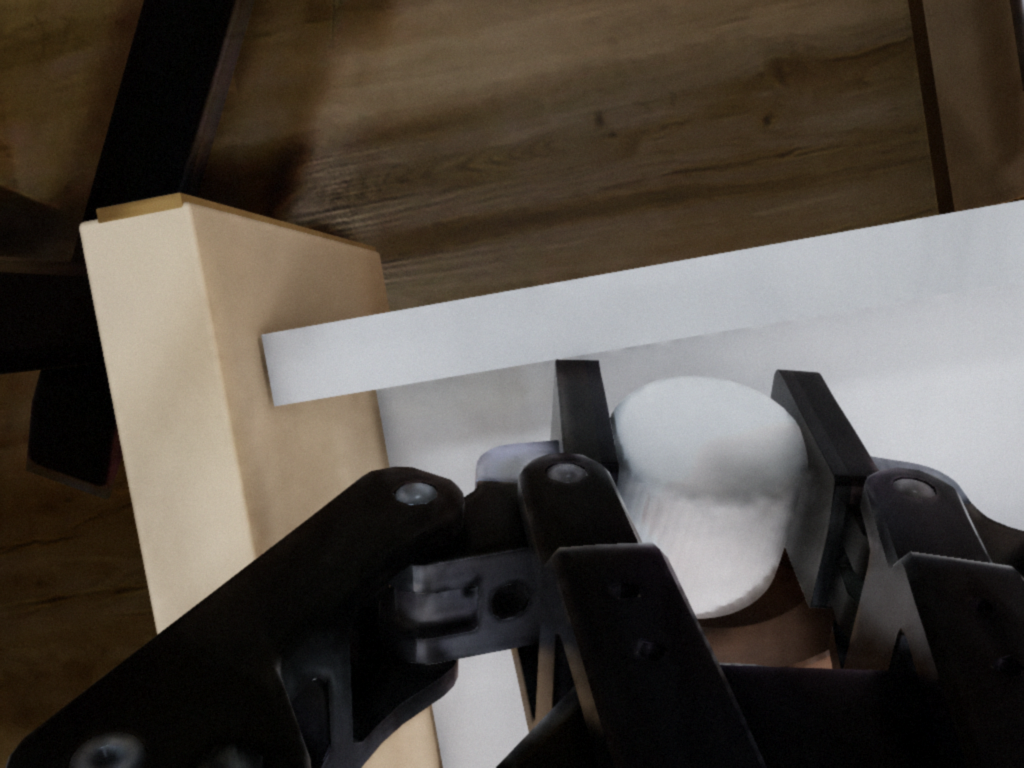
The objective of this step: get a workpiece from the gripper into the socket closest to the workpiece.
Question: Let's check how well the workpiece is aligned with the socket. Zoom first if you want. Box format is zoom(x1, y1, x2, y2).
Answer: zoom(430, 298, 900, 768)
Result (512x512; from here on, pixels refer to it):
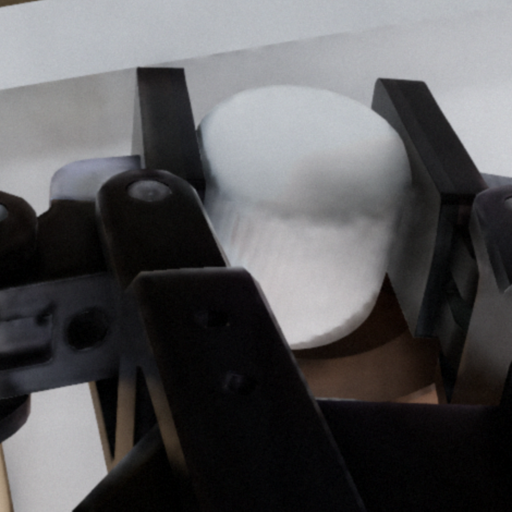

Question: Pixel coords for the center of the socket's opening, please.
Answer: (320, 280)

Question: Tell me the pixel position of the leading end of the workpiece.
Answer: (274, 266)

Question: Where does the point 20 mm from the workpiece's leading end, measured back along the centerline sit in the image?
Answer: (293, 164)

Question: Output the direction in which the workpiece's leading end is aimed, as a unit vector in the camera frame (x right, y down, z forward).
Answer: [-0.03, 0.80, 0.60]

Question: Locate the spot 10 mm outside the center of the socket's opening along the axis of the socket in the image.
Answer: (313, 228)

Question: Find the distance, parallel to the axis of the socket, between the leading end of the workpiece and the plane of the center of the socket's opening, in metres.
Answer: 0.004 m

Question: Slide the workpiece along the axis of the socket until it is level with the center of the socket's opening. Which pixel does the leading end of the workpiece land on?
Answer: (277, 290)

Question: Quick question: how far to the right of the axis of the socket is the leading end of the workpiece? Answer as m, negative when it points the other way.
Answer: -0.006

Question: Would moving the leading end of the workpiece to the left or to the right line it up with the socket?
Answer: Right

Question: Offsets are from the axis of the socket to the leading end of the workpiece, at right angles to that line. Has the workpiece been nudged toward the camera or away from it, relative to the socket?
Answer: Toward it

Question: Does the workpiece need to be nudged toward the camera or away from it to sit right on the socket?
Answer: Away from it

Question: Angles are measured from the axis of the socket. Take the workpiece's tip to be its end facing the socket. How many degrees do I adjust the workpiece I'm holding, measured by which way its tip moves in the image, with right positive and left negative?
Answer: 14°

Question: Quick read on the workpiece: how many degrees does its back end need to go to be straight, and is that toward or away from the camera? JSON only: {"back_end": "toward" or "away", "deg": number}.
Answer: {"back_end": "away", "deg": 7}

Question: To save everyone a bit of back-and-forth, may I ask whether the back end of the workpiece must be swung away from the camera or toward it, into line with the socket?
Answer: Away

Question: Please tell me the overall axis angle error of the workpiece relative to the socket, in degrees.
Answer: 16 degrees
